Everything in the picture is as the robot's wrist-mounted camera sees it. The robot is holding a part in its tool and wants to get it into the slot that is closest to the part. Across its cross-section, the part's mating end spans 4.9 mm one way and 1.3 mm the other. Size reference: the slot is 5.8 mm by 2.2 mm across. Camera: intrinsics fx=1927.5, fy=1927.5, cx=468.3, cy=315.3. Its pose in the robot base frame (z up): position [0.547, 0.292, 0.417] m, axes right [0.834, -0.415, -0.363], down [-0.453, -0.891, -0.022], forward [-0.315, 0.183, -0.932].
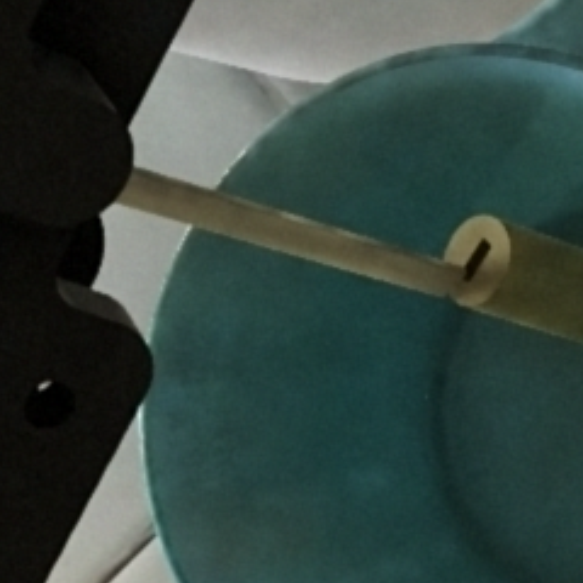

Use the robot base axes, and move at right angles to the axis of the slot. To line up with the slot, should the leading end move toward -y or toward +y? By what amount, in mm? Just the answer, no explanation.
+y, 0.9 mm
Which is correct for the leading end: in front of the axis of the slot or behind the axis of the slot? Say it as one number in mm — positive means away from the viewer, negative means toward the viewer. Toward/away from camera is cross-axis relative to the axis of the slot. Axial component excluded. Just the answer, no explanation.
2.7
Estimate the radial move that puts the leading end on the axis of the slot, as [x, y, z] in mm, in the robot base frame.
[4.2, 0.9, 0.9]
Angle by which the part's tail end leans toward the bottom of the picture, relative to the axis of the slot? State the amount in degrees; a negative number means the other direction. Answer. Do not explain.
0.7
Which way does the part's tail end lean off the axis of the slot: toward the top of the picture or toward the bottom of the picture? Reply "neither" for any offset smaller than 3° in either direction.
neither
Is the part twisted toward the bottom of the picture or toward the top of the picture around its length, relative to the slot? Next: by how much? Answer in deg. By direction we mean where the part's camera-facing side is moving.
Down, 15.0°
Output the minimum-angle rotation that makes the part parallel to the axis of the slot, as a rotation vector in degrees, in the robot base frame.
[-2, -1, 0]
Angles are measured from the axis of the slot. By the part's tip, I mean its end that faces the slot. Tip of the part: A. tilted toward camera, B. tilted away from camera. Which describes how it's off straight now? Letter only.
B
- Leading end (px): (452, 282)
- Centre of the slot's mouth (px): (475, 260)
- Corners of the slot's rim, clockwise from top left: (483, 236), (492, 246), (468, 284), (459, 274)
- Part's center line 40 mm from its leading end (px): (208, 209)
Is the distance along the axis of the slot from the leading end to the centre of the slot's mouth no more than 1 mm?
Yes
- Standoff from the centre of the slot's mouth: 0.1 mm
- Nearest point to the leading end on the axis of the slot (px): (475, 260)
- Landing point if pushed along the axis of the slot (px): (453, 282)
